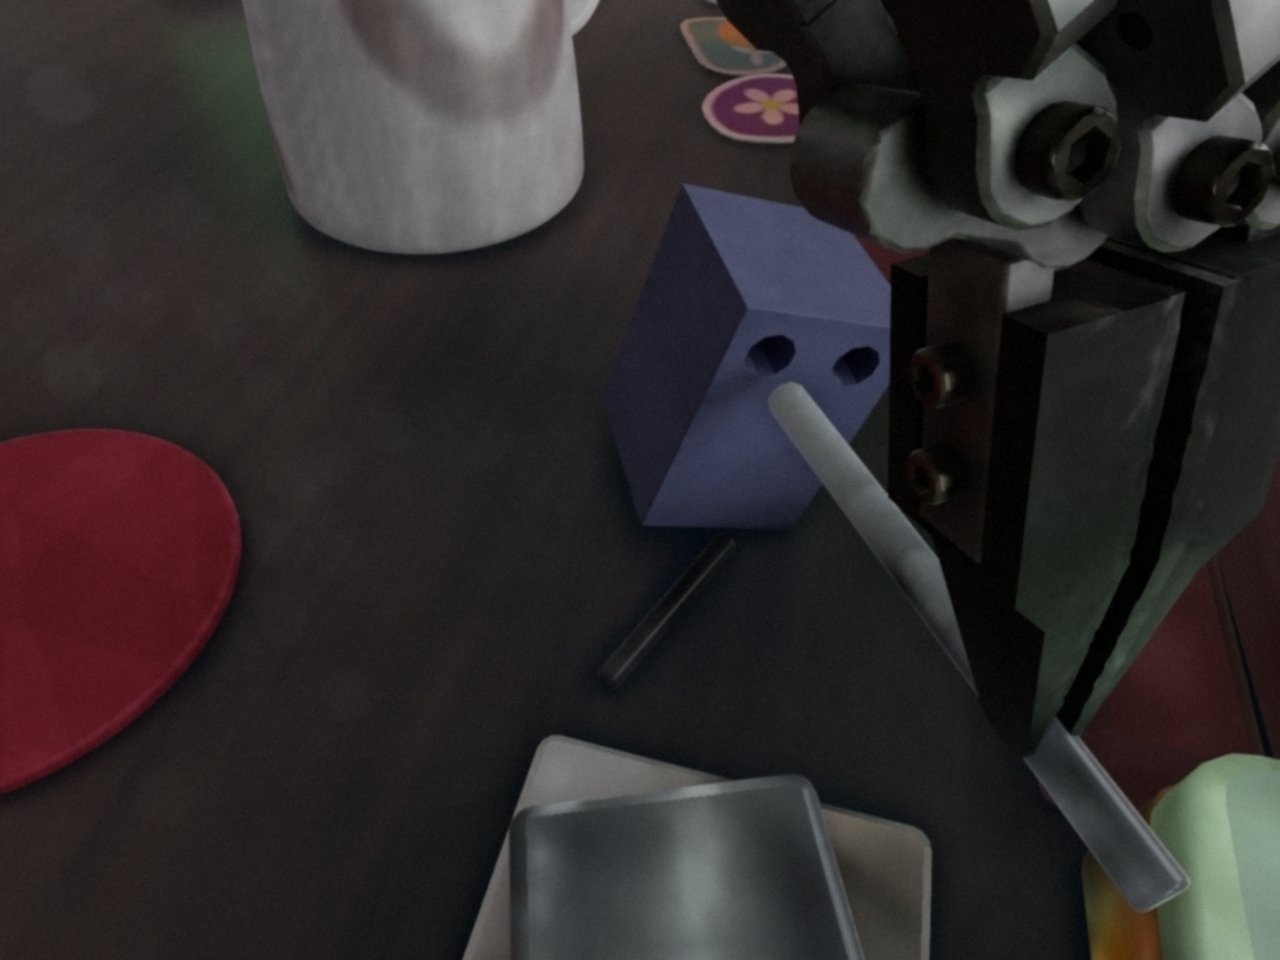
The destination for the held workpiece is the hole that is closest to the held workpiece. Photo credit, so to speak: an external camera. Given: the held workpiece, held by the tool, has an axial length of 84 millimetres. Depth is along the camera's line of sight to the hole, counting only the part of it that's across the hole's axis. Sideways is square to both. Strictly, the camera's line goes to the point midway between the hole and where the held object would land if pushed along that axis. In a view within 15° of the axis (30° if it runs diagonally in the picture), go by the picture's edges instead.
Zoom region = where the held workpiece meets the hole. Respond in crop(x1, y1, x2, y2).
crop(620, 300, 940, 620)
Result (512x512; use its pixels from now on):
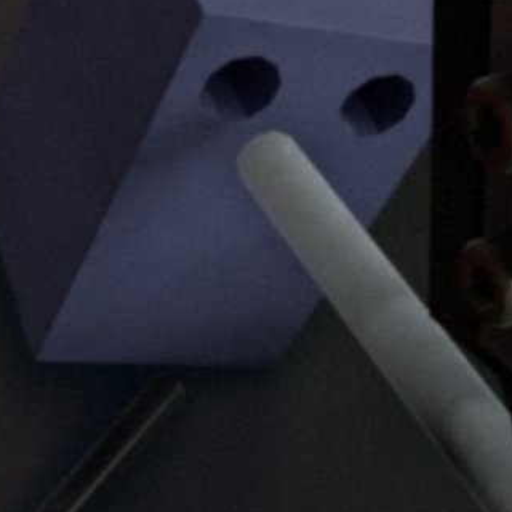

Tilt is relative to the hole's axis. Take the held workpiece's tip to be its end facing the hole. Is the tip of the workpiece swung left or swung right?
It's swung left.

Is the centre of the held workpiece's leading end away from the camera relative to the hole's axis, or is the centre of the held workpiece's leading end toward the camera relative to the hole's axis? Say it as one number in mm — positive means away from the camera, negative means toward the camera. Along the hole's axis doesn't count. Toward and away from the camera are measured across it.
+1
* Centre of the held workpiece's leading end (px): x=261, y=152
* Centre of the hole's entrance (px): x=240, y=89
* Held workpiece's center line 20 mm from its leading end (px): x=360, y=283
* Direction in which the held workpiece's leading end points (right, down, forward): [-0.37, -0.69, 0.62]
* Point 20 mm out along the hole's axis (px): x=307, y=219
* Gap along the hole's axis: 8 mm
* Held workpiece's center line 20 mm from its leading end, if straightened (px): x=333, y=292
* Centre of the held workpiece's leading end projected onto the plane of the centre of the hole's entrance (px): x=235, y=102
